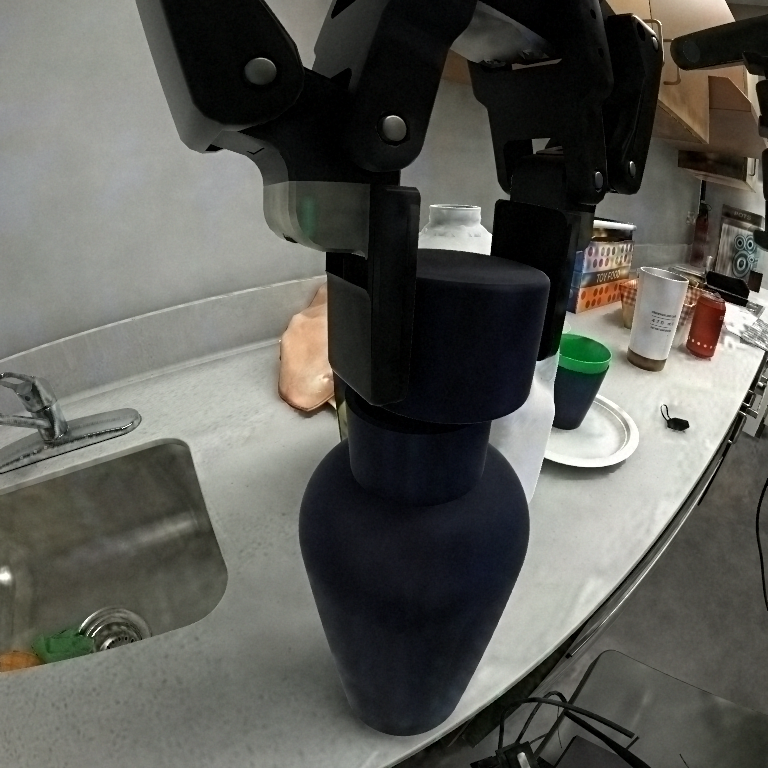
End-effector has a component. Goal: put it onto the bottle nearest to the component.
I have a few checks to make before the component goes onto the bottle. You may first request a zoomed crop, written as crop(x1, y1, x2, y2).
crop(250, 210, 590, 550)
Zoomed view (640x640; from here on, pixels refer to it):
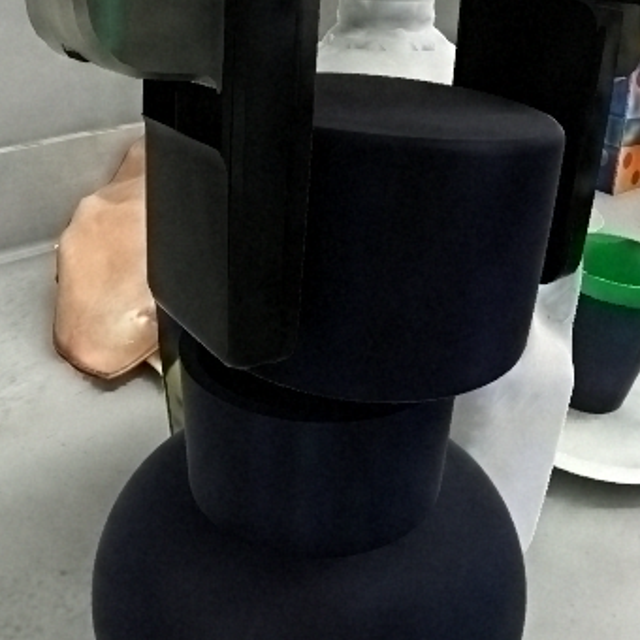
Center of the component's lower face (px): (359, 314)
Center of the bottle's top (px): (319, 339)
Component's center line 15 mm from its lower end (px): (371, 201)
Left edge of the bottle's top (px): (179, 332)
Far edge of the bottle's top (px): (325, 278)
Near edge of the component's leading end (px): (360, 406)
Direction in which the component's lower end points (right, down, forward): [-0.03, 0.89, 0.46]
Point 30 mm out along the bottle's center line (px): (325, 107)
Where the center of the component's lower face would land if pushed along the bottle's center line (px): (358, 341)
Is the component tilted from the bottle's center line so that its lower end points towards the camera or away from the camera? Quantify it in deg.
2° towards
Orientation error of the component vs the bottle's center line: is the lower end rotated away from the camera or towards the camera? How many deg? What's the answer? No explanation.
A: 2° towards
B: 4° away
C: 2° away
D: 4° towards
A
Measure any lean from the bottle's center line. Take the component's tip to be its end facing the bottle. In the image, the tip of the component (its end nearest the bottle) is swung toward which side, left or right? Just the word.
left
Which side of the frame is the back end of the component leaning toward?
Right
